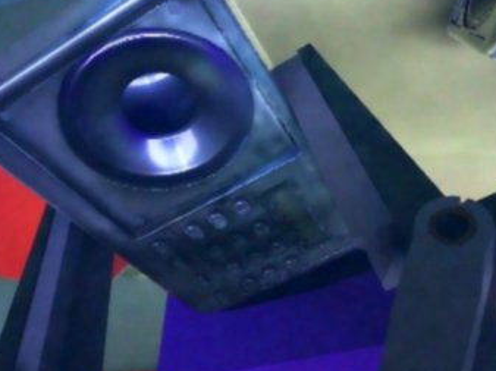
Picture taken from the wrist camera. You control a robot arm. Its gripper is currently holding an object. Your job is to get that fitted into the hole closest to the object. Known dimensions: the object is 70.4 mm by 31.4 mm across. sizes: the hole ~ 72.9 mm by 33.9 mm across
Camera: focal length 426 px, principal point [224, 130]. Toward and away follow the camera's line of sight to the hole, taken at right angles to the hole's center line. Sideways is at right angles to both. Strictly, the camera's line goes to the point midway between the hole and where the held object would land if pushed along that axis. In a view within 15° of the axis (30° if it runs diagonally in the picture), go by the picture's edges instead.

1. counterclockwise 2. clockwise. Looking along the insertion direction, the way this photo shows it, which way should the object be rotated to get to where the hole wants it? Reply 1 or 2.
2
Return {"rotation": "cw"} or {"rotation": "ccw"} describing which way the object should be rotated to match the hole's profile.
{"rotation": "cw"}
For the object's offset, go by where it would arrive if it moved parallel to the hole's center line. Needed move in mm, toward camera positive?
-8.4 mm
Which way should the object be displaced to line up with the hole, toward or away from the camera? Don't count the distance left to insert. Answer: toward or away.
away
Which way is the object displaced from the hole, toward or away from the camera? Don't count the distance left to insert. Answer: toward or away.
toward
